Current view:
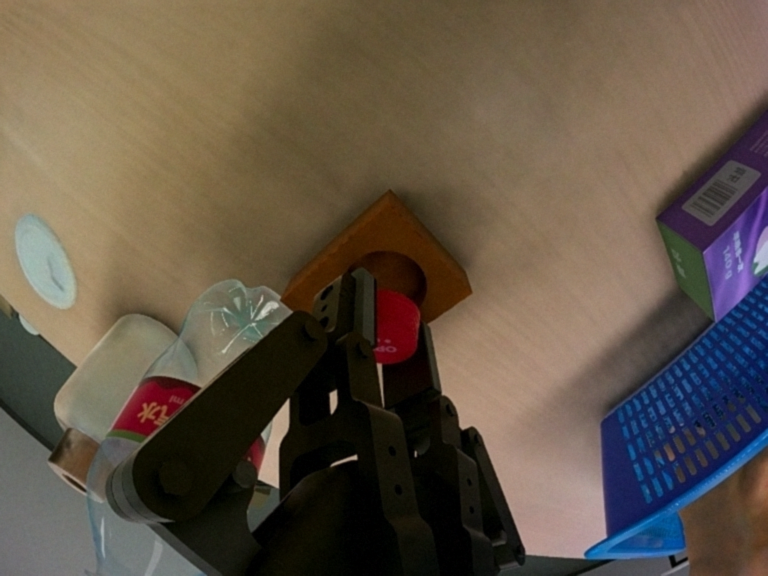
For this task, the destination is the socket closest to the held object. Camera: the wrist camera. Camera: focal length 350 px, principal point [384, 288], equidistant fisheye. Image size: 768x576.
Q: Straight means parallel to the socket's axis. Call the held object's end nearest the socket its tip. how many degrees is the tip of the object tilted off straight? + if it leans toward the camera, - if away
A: +15°
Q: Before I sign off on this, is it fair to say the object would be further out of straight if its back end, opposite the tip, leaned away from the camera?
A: Yes
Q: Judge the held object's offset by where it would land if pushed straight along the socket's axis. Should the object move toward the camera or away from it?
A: toward
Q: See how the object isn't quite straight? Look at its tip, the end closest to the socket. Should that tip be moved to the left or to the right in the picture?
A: Left
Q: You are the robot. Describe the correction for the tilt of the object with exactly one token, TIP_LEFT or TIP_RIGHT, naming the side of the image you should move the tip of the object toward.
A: TIP_LEFT
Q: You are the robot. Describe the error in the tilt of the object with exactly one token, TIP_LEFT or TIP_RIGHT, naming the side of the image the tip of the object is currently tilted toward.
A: TIP_RIGHT
